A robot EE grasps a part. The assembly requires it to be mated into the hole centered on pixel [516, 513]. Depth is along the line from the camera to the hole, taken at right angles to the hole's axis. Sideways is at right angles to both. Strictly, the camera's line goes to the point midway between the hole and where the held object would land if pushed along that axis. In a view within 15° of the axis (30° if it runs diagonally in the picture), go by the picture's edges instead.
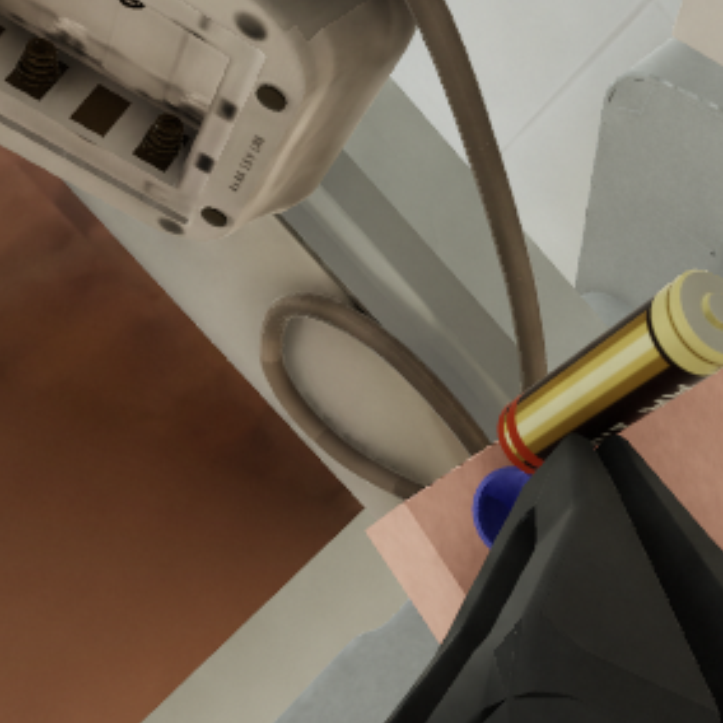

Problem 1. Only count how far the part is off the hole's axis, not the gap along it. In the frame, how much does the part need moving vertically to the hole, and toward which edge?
9.6 mm, toward the bottom edge
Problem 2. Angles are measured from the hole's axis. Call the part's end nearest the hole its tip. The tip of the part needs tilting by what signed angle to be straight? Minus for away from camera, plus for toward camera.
-6°
